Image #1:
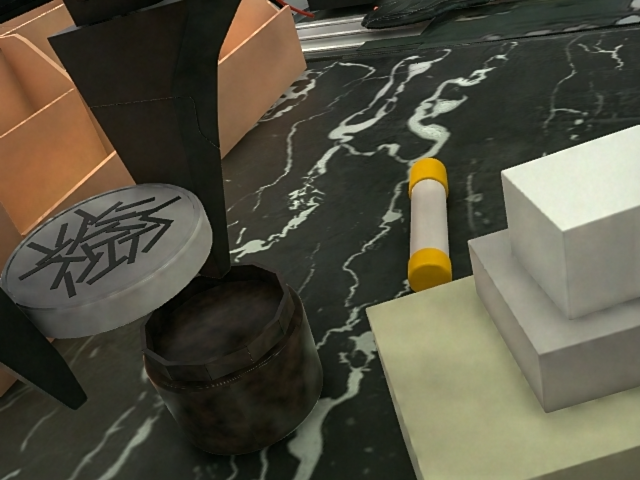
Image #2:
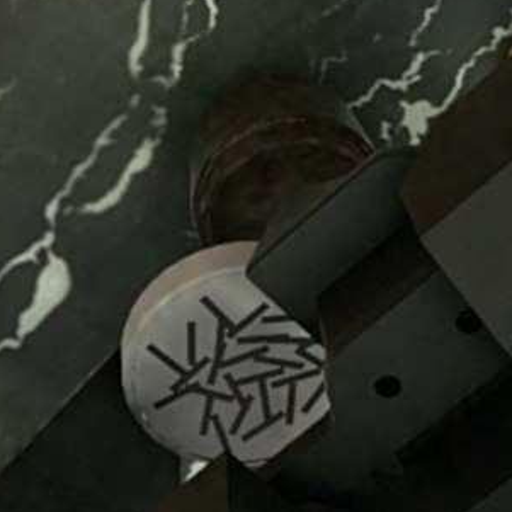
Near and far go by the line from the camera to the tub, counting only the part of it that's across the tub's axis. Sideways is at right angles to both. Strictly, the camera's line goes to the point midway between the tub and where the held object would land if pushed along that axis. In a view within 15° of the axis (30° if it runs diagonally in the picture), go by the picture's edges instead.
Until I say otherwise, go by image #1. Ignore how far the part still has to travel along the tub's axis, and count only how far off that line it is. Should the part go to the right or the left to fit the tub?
It should go to the right.

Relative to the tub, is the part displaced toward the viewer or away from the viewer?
Toward the viewer

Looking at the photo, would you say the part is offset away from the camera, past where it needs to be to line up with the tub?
No

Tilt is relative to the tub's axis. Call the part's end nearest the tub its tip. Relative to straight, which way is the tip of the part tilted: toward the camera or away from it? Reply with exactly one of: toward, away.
away
